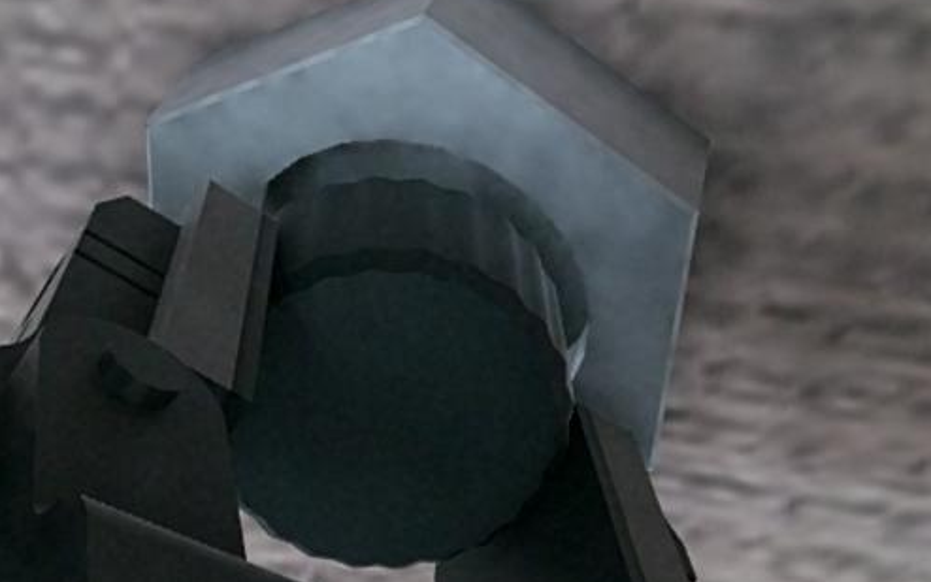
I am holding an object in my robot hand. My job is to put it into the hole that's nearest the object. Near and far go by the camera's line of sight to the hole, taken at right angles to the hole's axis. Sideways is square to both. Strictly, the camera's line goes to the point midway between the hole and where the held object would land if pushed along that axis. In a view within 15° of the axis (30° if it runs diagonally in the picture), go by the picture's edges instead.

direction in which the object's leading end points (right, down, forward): [-0.04, -0.42, 0.91]
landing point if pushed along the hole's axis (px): (404, 299)
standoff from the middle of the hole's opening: 6 mm
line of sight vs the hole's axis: 36 degrees

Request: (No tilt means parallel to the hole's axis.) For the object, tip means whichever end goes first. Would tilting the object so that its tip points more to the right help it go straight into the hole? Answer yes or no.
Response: yes

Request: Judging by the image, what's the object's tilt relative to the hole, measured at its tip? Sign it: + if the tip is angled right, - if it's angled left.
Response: -11°

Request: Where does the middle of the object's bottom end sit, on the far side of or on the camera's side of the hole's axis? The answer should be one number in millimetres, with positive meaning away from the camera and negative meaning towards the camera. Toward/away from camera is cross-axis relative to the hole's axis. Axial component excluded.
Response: 0
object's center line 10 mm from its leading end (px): (386, 393)

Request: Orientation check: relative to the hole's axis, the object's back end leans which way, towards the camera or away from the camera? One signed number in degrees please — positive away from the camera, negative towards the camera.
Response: -11

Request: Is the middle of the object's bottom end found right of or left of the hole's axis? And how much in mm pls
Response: 0 mm
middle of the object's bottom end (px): (387, 336)
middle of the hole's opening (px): (406, 303)
